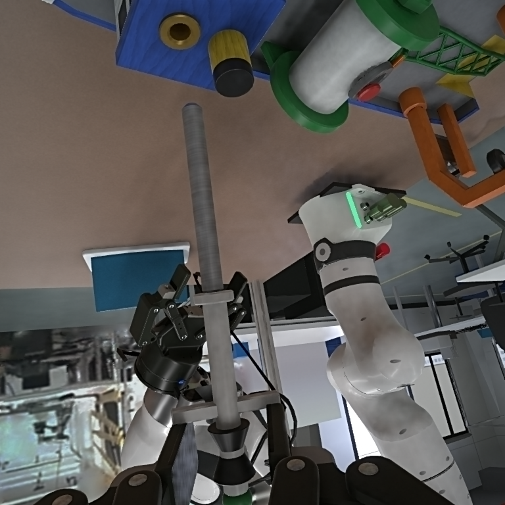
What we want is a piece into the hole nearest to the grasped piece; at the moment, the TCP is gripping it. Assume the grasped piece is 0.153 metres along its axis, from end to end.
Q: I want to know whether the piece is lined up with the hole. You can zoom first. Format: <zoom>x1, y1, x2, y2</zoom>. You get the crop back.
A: <zoom>70, 0, 300, 230</zoom>
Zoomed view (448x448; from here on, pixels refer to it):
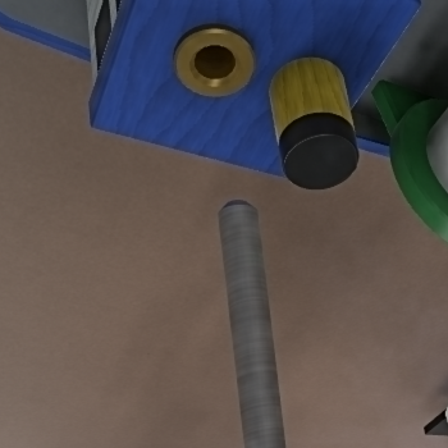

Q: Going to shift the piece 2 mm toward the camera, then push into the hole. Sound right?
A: No. Tilt the piece's rear end 16° toward the camera, pivoting on its leading end. Then make that move, and guide it straight in.
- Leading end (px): [236, 204]
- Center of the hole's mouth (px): [215, 66]
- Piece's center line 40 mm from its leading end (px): [260, 404]

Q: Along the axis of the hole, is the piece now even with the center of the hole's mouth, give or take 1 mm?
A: No
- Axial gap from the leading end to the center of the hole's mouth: 34 mm
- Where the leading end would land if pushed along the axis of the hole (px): [217, 71]
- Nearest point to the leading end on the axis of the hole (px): [234, 199]
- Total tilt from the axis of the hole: 16°
